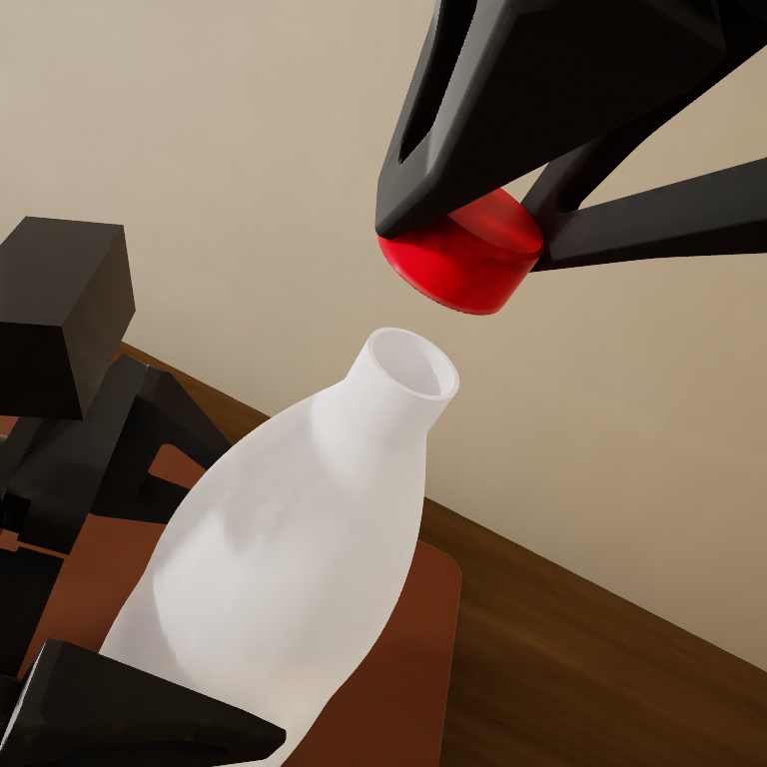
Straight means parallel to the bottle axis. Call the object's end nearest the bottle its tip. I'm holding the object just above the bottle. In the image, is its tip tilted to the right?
No
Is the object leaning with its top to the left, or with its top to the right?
Top to the right
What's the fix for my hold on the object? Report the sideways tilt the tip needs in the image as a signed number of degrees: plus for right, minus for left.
2°
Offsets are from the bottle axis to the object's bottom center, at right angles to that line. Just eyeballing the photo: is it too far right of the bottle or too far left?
It's too far left.
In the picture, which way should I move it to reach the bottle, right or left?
right
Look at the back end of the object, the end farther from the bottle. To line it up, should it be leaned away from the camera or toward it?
Away
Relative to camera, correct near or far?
Far
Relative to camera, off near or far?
Near
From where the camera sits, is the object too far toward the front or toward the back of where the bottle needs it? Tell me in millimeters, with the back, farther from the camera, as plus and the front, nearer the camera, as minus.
-4 mm
